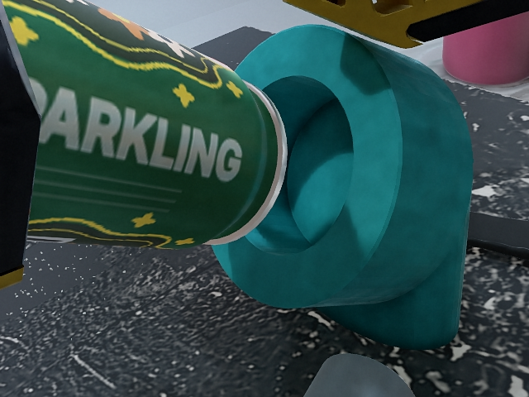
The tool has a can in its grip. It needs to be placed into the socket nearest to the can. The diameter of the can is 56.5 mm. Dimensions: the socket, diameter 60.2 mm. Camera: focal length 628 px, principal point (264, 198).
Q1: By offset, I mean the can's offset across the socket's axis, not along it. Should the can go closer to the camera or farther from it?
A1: Closer
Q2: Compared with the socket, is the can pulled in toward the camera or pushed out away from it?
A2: Pushed out
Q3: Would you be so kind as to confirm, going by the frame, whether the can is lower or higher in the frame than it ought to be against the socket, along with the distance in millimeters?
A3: Lower, 1.9 mm
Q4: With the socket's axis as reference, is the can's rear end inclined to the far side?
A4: no
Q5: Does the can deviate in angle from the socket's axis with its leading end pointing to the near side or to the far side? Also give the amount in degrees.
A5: far side, 13°
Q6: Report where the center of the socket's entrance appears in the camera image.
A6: (283, 165)
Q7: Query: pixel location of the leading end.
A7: (216, 161)
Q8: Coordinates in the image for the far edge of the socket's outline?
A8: (227, 157)
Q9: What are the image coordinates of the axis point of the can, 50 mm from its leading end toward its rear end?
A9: (91, 130)
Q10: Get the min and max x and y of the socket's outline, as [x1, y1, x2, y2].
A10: [226, 75, 353, 255]
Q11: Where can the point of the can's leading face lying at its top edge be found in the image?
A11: (232, 78)
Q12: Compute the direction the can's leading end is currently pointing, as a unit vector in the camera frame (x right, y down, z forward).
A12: [0.56, 0.10, 0.82]
